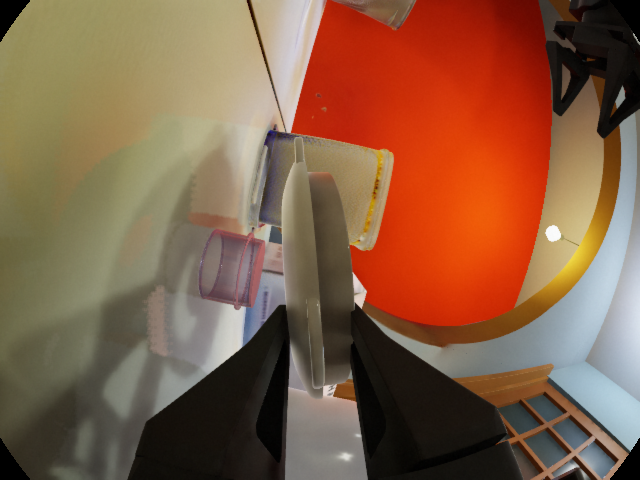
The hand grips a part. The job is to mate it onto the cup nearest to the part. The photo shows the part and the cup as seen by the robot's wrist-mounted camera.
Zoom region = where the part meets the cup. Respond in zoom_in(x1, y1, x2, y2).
zoom_in(180, 140, 470, 430)
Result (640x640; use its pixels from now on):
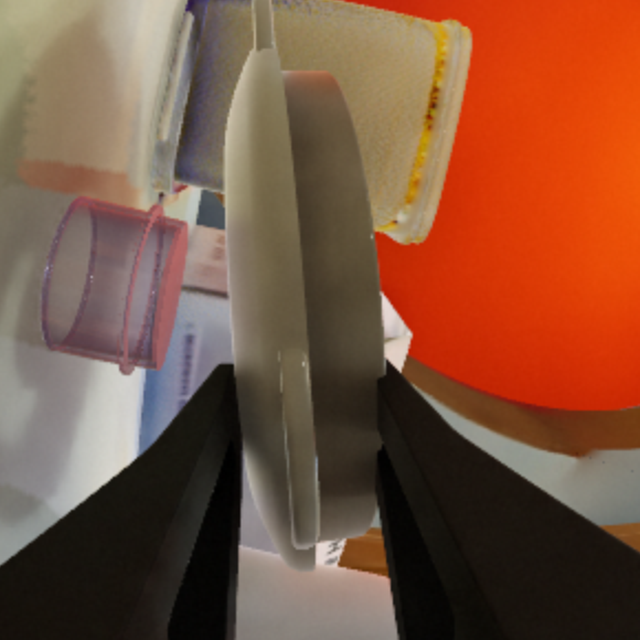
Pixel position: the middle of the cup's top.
[173, 296]
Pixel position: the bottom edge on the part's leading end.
[255, 504]
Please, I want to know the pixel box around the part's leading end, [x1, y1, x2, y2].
[222, 106, 255, 514]
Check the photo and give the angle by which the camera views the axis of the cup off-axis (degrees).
84
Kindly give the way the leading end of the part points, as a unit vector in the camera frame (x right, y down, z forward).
[-0.99, 0.06, -0.09]
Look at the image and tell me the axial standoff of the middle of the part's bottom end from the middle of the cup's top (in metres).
0.0180
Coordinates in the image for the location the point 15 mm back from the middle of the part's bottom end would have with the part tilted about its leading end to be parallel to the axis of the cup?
[293, 320]
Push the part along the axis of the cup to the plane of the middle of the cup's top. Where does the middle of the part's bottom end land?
[174, 298]
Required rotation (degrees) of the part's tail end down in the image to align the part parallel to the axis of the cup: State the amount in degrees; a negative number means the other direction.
14
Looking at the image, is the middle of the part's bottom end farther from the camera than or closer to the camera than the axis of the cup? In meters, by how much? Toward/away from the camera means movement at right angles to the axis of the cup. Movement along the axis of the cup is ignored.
Can't tell exactly from this view: somewhere between 0.0110 m closer and 0.0130 m farther. A closer look or another angle would help.
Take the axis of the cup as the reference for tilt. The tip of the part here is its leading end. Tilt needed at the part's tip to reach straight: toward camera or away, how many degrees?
Toward, 3°
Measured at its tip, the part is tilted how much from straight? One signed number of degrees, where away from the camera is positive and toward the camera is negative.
+3°
